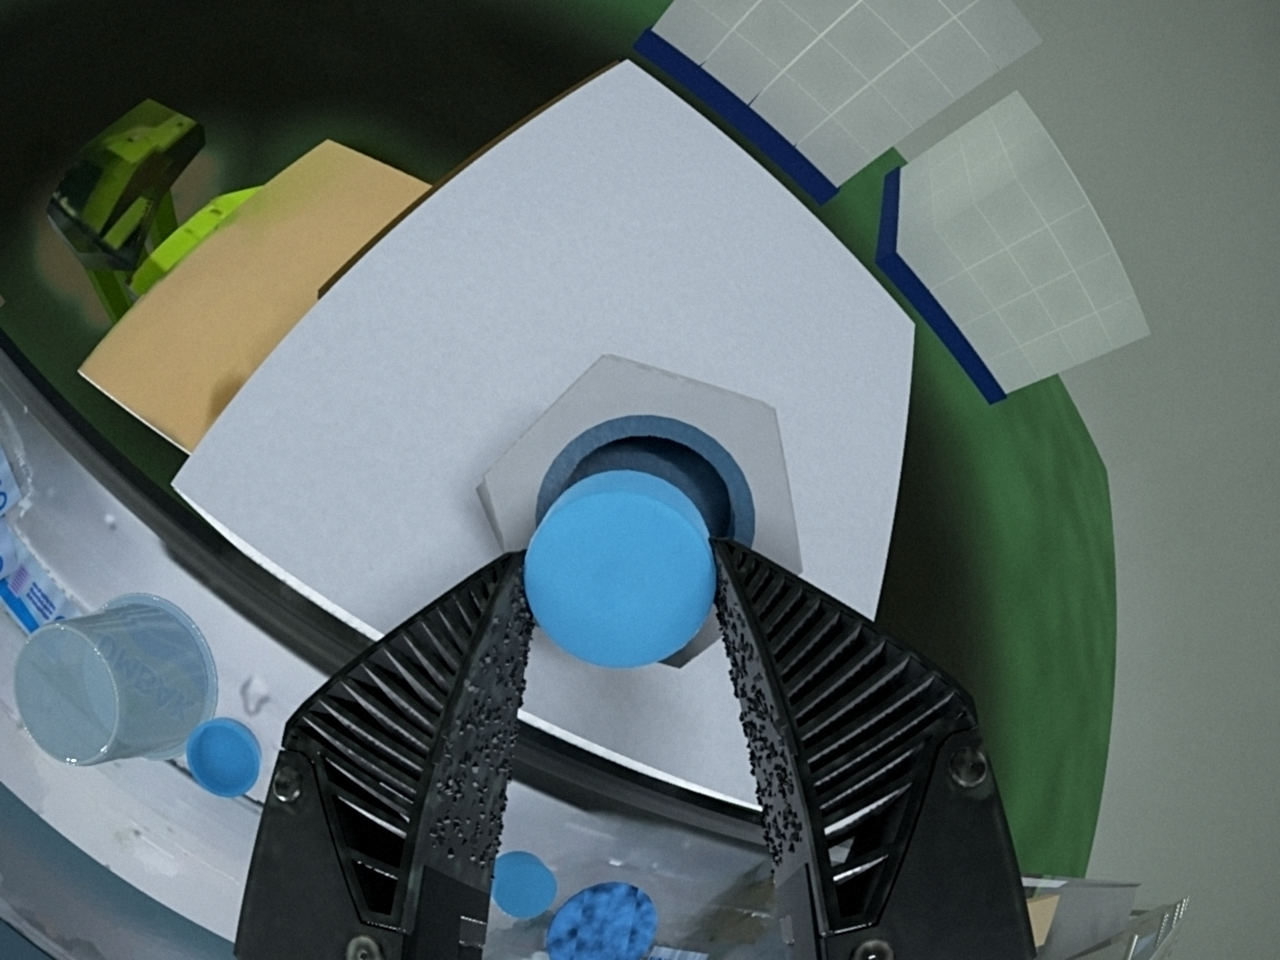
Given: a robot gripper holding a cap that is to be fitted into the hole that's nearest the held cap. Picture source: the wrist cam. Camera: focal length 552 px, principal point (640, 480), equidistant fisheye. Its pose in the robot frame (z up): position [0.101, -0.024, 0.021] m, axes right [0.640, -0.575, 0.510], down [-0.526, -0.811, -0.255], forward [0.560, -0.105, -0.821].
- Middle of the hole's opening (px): (644, 526)
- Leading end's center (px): (623, 557)
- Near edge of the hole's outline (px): (662, 437)
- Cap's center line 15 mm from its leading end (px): (618, 584)
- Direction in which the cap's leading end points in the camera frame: [0.03, -0.16, 0.99]
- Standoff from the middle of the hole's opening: 13 mm
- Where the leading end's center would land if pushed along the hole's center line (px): (628, 535)
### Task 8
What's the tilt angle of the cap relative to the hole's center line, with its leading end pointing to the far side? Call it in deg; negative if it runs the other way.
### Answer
4
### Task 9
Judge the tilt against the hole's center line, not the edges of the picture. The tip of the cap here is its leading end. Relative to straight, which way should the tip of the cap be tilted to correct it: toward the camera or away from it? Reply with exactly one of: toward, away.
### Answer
toward
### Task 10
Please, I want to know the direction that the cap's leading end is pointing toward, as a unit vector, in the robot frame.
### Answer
[0.66, 0.01, -0.75]
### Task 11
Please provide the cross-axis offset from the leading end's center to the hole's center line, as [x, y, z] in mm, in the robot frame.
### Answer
[2.8, -0.2, 2.7]
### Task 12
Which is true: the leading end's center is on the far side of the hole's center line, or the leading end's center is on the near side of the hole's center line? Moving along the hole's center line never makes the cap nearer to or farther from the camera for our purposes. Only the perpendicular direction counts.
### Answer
Far side
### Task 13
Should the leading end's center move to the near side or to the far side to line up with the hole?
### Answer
Near side
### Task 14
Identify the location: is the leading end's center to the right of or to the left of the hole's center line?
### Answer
Left
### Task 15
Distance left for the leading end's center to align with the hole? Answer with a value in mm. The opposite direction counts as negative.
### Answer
-3
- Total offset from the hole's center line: 4 mm
